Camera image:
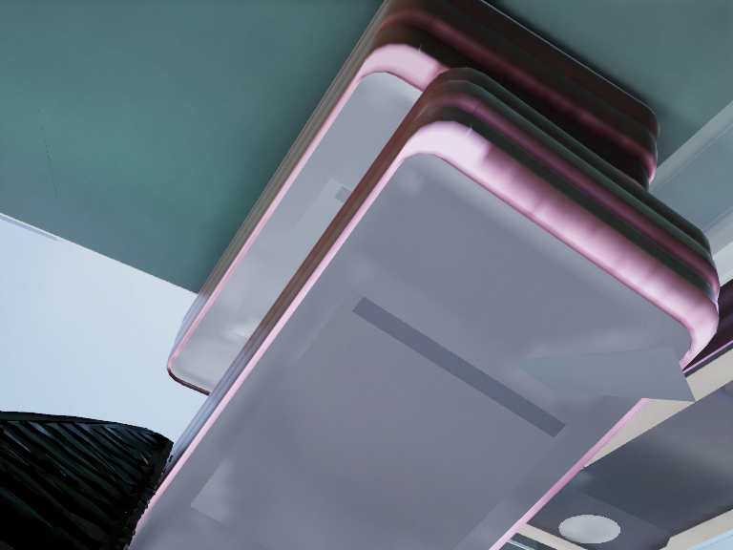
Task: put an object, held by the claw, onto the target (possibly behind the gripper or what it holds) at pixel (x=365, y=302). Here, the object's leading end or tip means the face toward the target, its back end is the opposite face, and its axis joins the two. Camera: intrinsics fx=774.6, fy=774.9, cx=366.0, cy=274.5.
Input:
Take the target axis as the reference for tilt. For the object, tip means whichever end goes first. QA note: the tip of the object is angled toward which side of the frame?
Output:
Left
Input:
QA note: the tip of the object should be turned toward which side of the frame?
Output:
Right
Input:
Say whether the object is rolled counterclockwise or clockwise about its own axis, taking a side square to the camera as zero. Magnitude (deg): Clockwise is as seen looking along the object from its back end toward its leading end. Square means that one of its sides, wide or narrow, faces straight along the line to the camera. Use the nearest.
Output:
Clockwise, 32°
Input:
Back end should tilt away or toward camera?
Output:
away
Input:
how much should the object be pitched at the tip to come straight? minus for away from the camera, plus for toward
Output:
+21°
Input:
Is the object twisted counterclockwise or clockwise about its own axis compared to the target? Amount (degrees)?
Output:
Clockwise, 1°
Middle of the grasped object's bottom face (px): [389, 396]
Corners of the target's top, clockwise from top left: [389, 31], [666, 208], [351, 457], [151, 369]
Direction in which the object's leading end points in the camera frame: [0.06, -0.41, 0.91]
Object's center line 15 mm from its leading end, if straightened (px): [378, 471]
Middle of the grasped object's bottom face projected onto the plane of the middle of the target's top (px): [401, 308]
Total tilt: 21°
